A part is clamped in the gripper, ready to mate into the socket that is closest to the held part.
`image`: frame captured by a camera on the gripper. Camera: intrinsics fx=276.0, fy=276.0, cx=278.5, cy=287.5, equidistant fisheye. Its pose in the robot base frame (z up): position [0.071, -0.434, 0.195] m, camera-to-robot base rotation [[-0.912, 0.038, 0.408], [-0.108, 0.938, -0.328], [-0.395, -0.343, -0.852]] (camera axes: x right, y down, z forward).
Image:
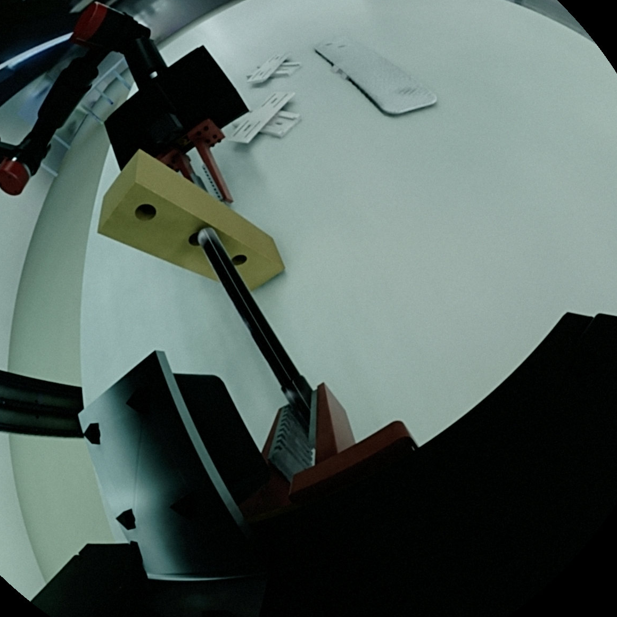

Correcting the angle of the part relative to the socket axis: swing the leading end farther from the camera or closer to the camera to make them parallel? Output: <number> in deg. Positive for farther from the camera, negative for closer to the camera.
4
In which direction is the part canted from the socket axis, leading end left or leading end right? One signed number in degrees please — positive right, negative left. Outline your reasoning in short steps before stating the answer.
Leading end at (204, 233)
50 mm back along its center line: (243, 301)
If it were straight, that would be at (221, 306)
The difference has a component of 22.7 px right
At about 2.01 px/mm, that's 22.7 / 2.01 = 11.3 mm
Its back end leans asin(11.3 / 50) = 13° that way, so its leading end points left
So: -13
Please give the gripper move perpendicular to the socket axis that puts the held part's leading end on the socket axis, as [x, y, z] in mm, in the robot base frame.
[7.2, 3.6, -4.6]
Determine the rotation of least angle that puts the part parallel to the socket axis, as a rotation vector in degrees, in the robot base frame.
[9, 4, -9]
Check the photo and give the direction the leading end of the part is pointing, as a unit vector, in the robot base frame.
[0.58, -0.79, 0.17]
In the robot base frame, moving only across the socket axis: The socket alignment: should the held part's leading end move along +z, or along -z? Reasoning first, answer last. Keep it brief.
Move right ≈ -4.7 mm, along [-0.78, -0.39, -0.49]
Move farther from the camera ≈ 8.0 mm, along [0.44, 0.22, -0.87]
z: -4.7 × -0.49 + 8.0 × -0.87 = -4.7 mm
So: -z
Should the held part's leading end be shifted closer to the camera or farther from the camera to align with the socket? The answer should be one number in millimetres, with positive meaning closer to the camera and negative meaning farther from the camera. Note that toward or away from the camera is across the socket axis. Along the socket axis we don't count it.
-8.0
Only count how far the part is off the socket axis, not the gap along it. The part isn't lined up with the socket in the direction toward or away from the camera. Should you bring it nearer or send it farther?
Farther
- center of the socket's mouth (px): (198, 239)
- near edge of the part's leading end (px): (203, 227)
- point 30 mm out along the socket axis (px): (205, 278)
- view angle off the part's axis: 52 deg
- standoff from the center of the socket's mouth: 3.6 mm
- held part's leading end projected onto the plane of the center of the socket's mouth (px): (203, 228)
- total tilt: 14 deg
